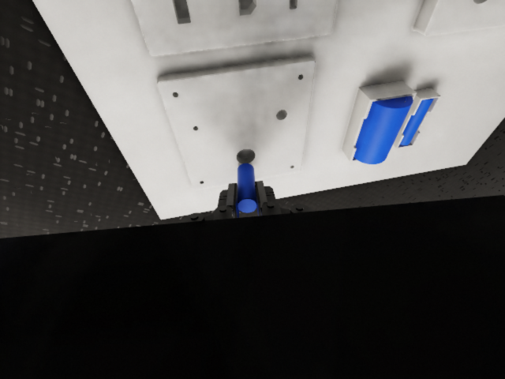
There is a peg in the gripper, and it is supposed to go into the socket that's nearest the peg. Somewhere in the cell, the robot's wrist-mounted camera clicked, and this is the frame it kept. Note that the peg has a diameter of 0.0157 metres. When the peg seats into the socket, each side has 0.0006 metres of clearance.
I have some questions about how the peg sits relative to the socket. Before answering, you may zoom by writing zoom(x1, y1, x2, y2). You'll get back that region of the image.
zoom(200, 140, 310, 250)
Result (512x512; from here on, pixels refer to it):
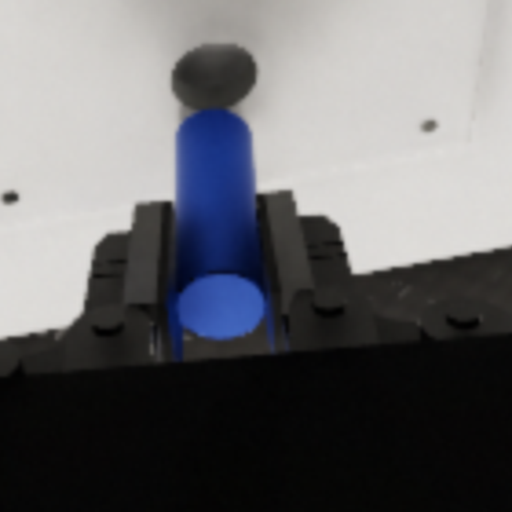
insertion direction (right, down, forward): [-0.19, -0.74, 0.65]
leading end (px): [213, 140]
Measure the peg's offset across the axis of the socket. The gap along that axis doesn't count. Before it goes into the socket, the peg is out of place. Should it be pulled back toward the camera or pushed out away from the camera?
Pulled back
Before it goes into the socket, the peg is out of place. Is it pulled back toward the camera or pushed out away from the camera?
Pushed out
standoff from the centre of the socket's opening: 6 mm
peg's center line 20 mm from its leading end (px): [216, 201]
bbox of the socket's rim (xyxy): [171, 43, 257, 110]
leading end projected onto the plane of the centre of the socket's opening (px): [209, 121]
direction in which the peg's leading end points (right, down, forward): [-0.05, -0.63, 0.77]
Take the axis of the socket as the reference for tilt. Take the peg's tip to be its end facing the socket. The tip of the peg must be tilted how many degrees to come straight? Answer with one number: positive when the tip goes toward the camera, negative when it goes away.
+10.6°
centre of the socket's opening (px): [214, 78]
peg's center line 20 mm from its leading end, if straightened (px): [231, 212]
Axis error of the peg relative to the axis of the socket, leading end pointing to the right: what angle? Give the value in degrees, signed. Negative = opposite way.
6.3
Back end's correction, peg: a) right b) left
a
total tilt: 12.3°
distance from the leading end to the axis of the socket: 11 mm
